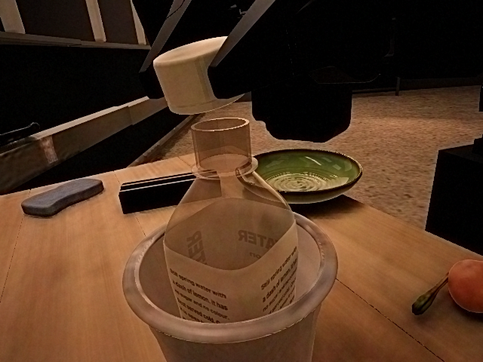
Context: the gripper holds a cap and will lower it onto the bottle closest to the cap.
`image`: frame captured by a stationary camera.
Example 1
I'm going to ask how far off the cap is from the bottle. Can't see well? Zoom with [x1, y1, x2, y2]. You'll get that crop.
[140, 0, 290, 150]
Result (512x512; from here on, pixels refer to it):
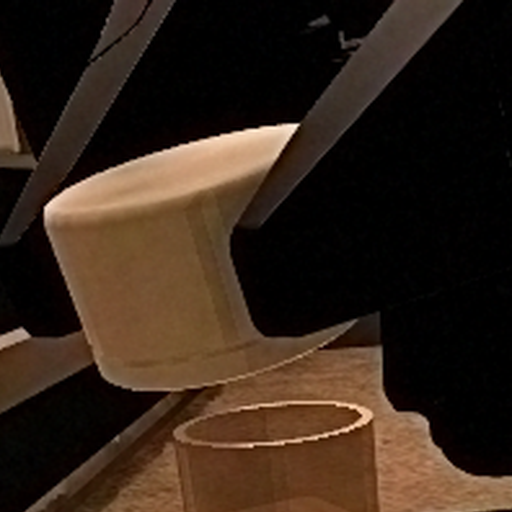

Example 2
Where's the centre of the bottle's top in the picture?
(273, 421)

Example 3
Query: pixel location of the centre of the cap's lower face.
(234, 333)

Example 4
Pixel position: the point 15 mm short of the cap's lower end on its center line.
(195, 202)

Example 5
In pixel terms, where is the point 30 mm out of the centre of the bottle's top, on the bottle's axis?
(245, 160)

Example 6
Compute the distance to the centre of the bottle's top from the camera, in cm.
13.2 cm

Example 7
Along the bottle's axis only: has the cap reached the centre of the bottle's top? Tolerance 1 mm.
No

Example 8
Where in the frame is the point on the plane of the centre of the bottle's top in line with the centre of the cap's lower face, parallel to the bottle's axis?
(245, 429)

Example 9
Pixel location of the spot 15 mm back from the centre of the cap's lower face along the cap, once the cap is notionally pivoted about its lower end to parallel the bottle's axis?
(218, 196)

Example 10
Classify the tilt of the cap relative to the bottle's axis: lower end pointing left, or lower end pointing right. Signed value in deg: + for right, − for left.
10

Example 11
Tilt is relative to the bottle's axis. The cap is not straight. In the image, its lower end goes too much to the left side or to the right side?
right

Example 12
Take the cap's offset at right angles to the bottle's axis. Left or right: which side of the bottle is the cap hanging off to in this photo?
left

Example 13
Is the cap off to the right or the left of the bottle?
It's off to the left.

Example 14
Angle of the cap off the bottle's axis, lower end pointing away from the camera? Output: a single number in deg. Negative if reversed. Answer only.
11

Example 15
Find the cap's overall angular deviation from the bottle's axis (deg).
14°
